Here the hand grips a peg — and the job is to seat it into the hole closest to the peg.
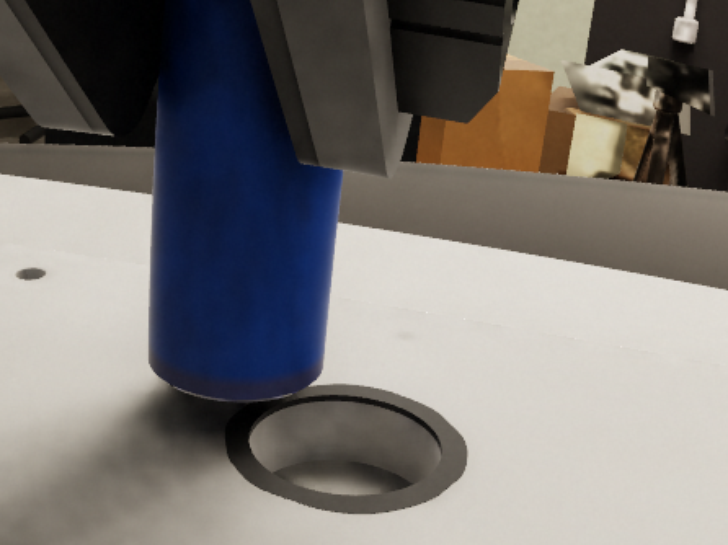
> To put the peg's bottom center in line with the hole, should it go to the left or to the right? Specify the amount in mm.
Right, 10.3 mm

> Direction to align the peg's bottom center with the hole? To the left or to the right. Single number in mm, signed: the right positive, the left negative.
10.3

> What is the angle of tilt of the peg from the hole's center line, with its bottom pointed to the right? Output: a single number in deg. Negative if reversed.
-1

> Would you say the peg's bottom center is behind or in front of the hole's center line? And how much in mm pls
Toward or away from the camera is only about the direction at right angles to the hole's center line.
Behind, 6.5 mm

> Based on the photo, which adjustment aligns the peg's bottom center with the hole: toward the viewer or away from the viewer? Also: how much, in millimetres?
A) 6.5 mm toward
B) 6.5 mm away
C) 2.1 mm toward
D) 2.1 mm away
A
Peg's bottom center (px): (235, 363)
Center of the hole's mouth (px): (345, 441)
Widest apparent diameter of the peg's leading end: 175 px
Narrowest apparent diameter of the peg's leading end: 77 px
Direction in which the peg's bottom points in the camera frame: [-0.15, 0.89, 0.42]
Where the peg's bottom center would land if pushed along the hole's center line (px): (234, 399)
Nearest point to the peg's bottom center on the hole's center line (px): (348, 403)
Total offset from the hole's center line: 12.2 mm
